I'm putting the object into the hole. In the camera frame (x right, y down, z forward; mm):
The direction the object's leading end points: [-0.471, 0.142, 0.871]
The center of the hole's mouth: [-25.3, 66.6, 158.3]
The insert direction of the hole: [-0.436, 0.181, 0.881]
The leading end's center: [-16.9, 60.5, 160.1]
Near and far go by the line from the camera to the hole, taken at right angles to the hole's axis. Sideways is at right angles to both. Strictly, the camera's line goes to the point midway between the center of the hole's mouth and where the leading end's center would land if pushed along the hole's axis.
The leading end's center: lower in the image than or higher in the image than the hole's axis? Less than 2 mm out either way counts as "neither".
higher
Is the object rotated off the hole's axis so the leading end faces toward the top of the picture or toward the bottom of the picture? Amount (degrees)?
1 deg up
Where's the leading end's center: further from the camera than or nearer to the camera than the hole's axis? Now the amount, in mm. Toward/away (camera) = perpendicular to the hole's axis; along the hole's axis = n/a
3.7 mm further
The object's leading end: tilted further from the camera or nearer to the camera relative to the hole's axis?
nearer
